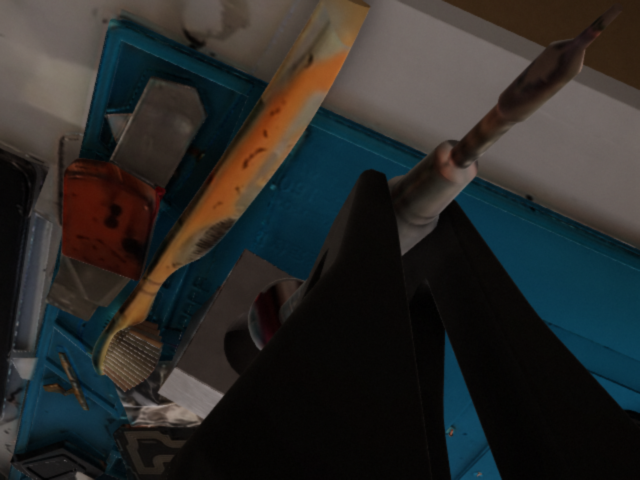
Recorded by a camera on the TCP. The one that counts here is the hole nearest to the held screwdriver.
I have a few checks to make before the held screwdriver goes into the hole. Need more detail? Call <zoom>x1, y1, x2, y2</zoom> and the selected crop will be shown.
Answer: <zoom>160, 250, 390, 480</zoom>
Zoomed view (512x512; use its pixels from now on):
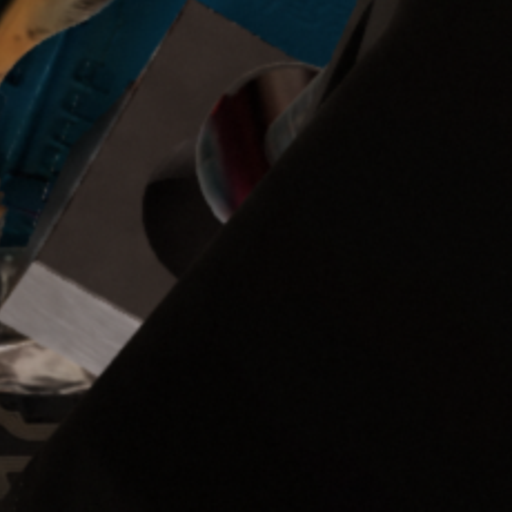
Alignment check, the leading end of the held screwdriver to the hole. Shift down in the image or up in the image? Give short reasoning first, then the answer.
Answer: Leading end at (281, 163), hole at (223, 211)
Gap along the axis ≈ 52.1 mm
Pushed straight in, it lands at (188, 246)
Its miss has a component of 37.1 px down in the image
Scale that way ≈ 7.07 px/mm
Offset = 37.1 / 7.07 = 5.2 mm
So: up
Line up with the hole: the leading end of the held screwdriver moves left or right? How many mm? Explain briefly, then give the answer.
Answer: Leading end at (281, 163), hole at (223, 211)
Gap along the axis ≈ 52.1 mm
Pushed straight in, it lands at (188, 246)
Its miss has a component of 34.3 px left
Scale that way ≈ 7.01 px/mm
Offset = 34.3 / 7.01 = 4.9 mm
So: 4.9 mm right
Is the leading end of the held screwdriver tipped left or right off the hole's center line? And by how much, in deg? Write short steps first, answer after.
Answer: Leading end at (281, 163)
10 mm back along its center line: (305, 140)
If it were straight, that would be at (305, 142)
The difference has a component of 0.1 px right
At about 9.15 px/mm, that's 0.1 / 9.15 = 0.0 mm
Its tail end leans asin(0.0 / 10) = 0° that way
So: 0°
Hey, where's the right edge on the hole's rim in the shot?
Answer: (302, 216)
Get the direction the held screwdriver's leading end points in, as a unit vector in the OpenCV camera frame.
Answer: [-0.29, 0.34, 0.89]
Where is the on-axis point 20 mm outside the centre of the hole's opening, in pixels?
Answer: (257, 181)
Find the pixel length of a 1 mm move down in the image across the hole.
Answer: 7.0
